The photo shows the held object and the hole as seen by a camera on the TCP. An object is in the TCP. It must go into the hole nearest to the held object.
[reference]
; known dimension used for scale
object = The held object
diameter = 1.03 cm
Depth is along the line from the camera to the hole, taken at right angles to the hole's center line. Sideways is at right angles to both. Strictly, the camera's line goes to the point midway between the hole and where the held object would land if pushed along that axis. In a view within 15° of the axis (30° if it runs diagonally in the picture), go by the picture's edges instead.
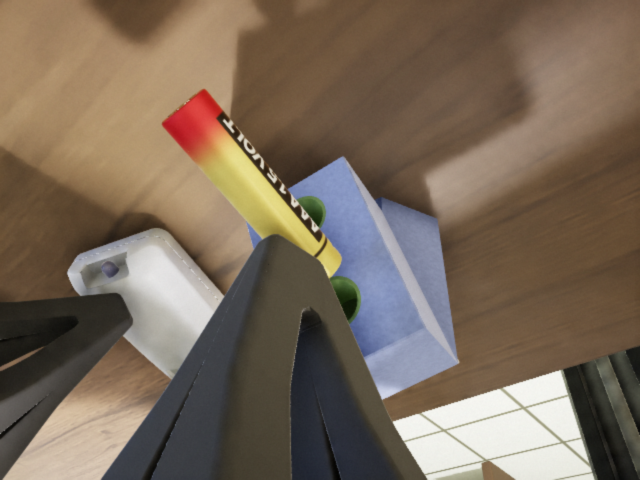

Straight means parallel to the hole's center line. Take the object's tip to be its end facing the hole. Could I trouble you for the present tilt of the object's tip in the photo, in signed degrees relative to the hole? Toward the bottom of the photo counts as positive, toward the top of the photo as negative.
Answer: +8°
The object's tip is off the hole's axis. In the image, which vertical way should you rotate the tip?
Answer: Up
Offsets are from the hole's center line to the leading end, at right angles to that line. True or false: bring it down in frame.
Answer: True
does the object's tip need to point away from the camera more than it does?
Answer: yes
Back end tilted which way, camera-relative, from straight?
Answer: Away from the camera.
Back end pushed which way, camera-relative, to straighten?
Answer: Toward the camera.
